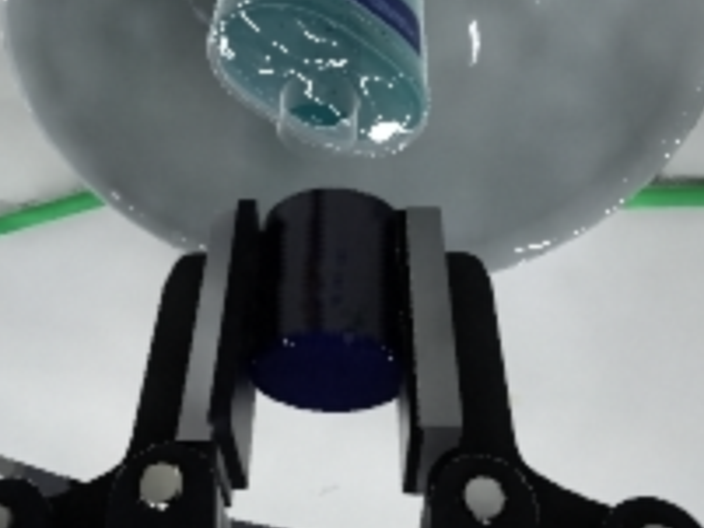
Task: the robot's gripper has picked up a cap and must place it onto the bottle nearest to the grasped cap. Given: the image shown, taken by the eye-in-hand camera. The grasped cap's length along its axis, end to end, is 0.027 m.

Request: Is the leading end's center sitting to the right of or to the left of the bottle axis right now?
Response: Right
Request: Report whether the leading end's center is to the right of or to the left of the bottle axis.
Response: Right
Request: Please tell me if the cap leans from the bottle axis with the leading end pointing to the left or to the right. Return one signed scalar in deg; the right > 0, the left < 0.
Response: -1
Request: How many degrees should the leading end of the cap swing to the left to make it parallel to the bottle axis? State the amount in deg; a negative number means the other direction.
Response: -1
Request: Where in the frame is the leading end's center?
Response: (334, 230)
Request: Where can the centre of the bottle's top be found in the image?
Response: (318, 100)
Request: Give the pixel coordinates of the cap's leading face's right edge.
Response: (404, 234)
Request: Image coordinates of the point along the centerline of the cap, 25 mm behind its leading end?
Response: (329, 370)
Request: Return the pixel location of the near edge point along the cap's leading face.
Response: (338, 186)
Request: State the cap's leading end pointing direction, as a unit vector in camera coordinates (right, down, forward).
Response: [0.04, -0.72, 0.69]
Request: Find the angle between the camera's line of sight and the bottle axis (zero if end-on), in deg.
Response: 42°
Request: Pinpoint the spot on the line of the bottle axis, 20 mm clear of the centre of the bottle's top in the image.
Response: (312, 174)
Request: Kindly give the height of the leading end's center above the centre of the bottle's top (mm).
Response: 32.2 mm
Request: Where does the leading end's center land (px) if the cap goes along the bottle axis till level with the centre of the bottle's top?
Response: (341, 102)
